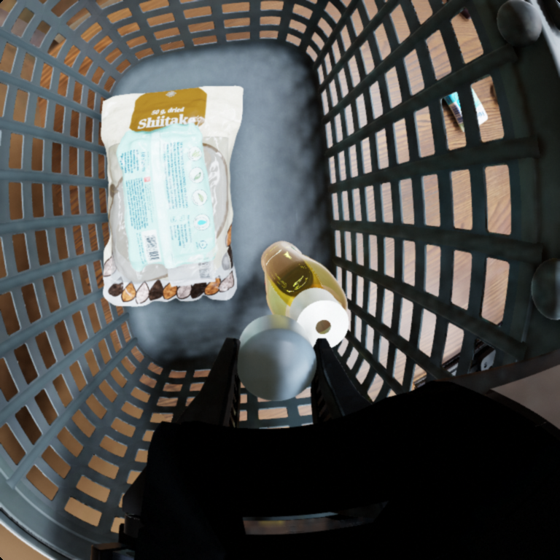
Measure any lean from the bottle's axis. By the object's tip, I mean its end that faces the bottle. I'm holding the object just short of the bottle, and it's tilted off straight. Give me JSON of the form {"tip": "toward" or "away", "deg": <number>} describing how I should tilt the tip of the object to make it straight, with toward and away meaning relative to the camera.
{"tip": "toward", "deg": 5}
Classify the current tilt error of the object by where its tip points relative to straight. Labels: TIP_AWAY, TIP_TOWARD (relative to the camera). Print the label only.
TIP_AWAY
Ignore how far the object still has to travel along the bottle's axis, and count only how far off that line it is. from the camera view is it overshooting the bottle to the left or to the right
to the left
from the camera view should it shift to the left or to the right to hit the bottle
to the right
